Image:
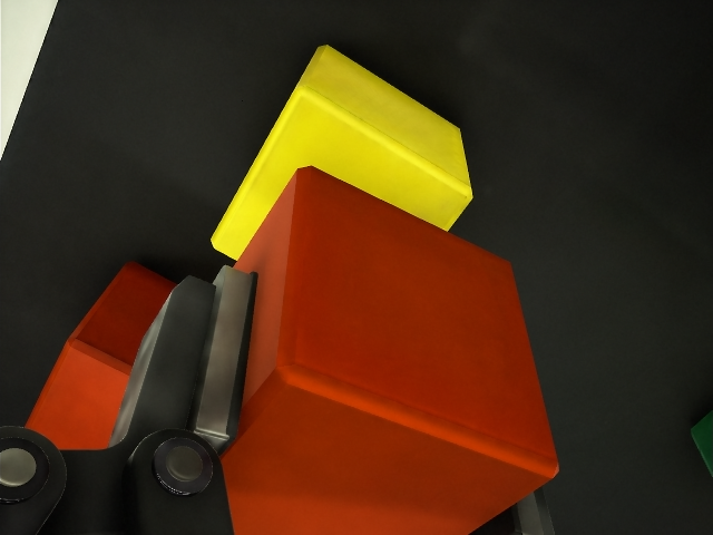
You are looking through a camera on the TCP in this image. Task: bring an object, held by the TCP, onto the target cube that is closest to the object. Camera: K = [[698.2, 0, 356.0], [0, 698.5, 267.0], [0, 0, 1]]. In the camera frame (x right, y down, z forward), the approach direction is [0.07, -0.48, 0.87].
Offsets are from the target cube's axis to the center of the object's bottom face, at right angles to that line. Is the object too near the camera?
No
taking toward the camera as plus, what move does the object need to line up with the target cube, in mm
+1.8 mm
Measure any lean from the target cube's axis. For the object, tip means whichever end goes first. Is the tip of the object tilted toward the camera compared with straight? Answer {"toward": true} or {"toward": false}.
{"toward": true}
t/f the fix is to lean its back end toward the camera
true
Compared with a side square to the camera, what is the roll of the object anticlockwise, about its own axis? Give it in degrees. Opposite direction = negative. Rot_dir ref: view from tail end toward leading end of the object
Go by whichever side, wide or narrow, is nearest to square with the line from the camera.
-30
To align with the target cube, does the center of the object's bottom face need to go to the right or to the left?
Left
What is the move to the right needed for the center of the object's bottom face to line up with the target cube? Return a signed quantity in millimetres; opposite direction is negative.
-5.9
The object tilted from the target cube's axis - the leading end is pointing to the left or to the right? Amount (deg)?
6 degrees left
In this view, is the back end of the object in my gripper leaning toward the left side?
No
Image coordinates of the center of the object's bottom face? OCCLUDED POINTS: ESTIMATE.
(351, 288)
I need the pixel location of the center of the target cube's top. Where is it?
(337, 222)
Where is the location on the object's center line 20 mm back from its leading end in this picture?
(350, 361)
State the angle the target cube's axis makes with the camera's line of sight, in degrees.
26
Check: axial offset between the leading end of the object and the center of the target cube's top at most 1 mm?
No
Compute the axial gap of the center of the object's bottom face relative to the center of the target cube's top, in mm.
27.1
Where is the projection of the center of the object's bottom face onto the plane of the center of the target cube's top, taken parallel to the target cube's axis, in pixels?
(359, 233)
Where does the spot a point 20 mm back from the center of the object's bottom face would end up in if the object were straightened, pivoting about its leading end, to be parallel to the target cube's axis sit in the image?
(343, 342)
